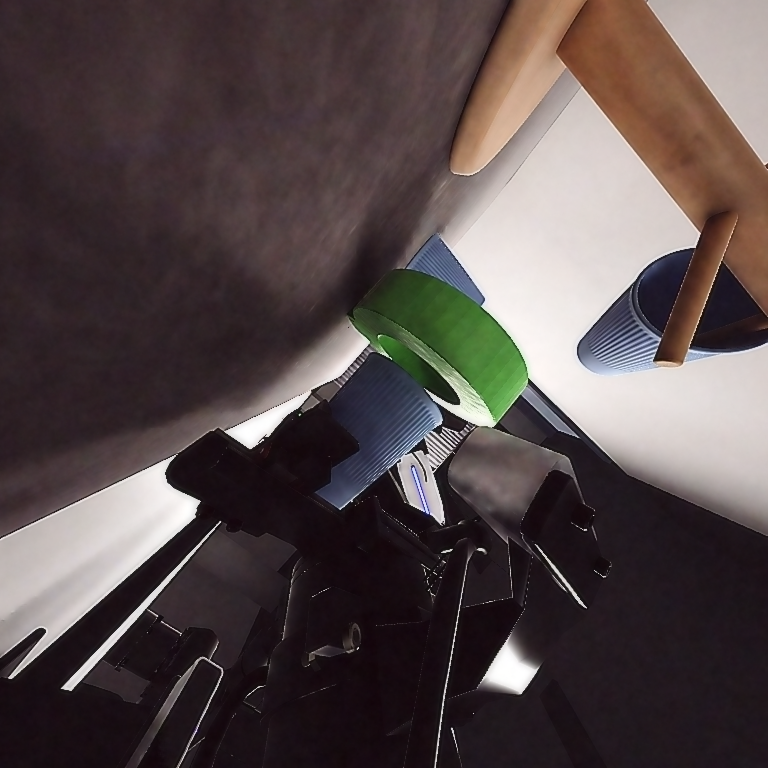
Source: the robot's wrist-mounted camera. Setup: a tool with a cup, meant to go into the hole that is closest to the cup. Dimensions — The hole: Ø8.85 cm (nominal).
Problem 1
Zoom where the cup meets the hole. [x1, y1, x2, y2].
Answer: [330, 280, 520, 470]
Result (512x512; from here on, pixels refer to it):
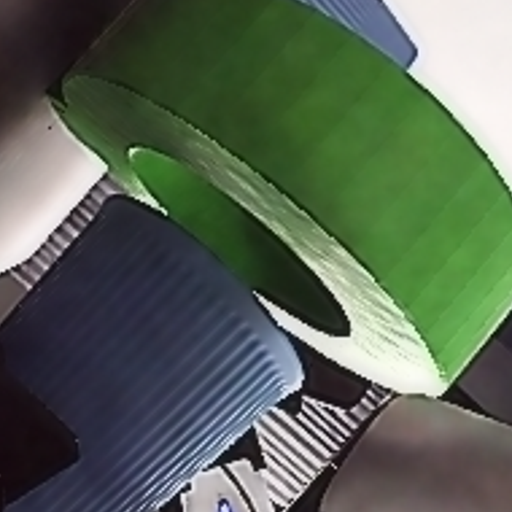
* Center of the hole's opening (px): (233, 246)
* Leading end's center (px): (198, 293)
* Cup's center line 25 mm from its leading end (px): (142, 350)
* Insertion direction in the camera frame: [0.65, -0.75, 0.06]
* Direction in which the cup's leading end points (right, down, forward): [0.70, -0.68, 0.21]
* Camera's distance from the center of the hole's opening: 19.4 cm
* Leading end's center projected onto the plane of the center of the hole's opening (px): (237, 248)
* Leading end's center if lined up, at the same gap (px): (195, 290)
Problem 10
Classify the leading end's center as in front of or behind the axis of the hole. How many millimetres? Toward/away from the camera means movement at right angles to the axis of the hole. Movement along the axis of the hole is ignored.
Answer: Hard to tell from this view: somewhere between 4.0 mm in front and 14.0 mm behind. I'd look again from closer, or from another side.
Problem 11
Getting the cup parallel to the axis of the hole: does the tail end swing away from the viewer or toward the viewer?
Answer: Away
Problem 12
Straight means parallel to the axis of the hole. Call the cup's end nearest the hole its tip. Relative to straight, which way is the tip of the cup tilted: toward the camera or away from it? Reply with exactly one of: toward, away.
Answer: away
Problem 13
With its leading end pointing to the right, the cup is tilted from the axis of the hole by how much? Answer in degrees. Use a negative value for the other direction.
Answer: 4
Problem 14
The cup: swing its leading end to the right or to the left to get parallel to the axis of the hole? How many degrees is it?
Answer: 4 deg left
